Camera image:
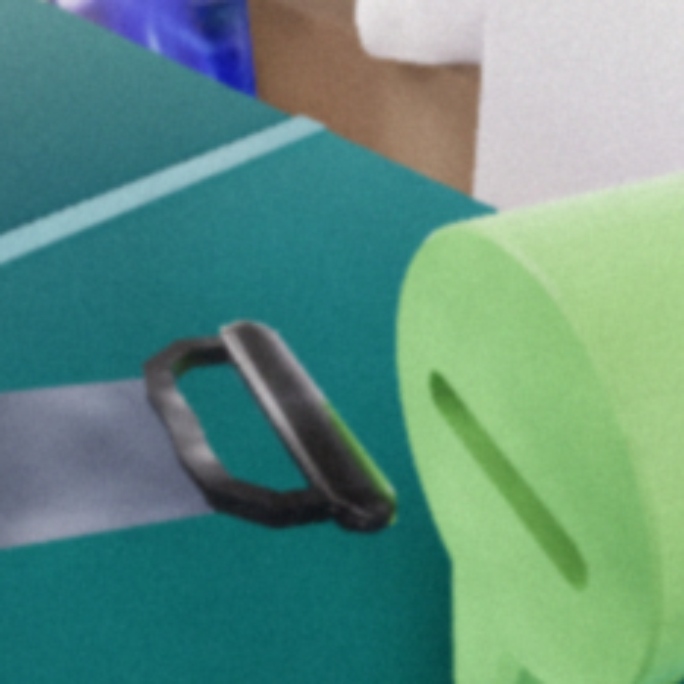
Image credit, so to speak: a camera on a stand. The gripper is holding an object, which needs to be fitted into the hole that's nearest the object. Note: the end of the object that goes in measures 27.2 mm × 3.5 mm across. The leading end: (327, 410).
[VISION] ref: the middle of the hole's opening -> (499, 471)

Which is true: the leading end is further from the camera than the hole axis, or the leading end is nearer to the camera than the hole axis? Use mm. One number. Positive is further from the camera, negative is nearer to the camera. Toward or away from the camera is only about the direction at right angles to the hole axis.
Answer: -8.0

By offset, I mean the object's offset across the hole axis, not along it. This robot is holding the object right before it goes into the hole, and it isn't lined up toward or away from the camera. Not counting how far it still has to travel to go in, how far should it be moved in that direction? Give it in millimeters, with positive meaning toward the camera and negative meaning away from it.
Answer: -8.0 mm

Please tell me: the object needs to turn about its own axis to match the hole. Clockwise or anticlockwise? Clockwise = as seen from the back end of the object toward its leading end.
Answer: Clockwise

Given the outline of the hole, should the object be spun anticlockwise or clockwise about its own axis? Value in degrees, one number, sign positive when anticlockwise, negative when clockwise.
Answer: -4

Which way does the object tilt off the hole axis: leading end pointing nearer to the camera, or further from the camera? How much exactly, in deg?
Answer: Further, 7°

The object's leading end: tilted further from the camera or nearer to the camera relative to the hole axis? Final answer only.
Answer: Further
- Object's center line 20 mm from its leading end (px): (50, 457)
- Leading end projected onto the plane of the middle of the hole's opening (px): (503, 358)
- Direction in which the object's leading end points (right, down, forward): [0.85, -0.16, 0.50]

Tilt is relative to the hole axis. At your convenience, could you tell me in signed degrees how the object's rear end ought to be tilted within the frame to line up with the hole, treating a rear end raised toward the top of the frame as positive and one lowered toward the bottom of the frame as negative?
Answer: -6°

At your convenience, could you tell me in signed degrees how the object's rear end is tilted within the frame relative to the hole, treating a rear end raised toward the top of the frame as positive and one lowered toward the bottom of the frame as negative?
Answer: +6°
